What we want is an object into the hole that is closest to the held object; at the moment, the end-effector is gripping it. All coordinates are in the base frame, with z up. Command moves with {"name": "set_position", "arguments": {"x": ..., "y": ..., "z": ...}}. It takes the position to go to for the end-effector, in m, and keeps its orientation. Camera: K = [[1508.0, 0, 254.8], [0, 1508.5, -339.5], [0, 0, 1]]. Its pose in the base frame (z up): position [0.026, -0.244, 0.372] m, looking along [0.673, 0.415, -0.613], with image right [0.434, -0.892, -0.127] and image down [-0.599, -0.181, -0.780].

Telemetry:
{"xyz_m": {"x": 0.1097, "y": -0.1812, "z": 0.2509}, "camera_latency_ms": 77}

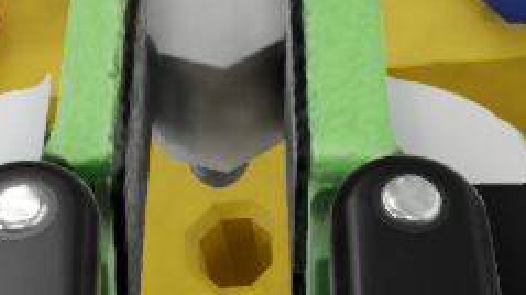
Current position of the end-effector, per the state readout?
{"x": 0.1097, "y": -0.1812, "z": 0.2509}
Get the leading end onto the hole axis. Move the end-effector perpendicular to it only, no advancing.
{"name": "set_position", "arguments": {"x": 0.1098, "y": -0.1807, "z": 0.2509}}
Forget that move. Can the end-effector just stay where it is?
{"name": "set_position", "arguments": {"x": 0.1097, "y": -0.1812, "z": 0.2509}}
